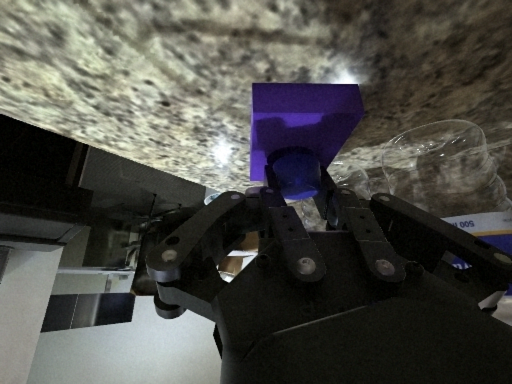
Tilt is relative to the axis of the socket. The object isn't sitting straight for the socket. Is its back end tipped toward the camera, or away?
Toward

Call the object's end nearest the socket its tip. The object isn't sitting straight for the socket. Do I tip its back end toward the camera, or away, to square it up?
Away

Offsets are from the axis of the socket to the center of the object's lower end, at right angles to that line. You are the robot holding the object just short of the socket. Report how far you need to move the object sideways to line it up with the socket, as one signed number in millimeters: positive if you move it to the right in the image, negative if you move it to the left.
-3 mm

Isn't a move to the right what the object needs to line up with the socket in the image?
No
